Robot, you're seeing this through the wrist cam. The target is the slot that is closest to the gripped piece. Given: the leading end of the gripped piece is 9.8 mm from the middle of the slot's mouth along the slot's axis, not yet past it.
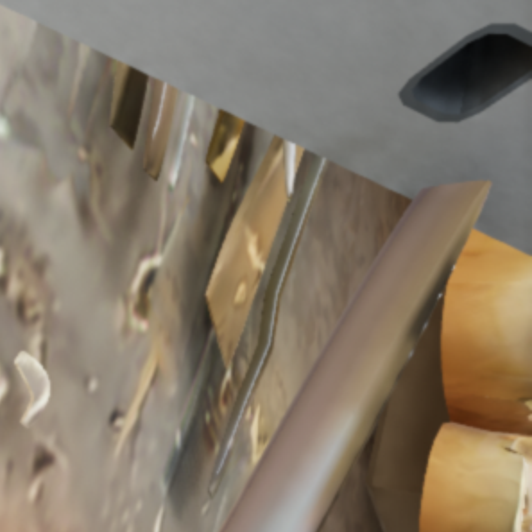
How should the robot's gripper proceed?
Swing the gripped piece's rear end 17° right and 14° towards the camera, pivoting on its leading end. Then guide it straight in.

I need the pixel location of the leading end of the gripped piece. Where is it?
(455, 185)

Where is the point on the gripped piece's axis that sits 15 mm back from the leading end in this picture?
(354, 371)

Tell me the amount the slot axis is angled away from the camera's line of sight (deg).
53

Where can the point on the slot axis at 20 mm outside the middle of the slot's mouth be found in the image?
(431, 313)

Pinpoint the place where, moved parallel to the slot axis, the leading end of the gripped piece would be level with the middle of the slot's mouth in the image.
(474, 75)

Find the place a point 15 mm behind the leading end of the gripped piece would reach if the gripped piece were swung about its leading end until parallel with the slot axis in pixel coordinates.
(421, 377)
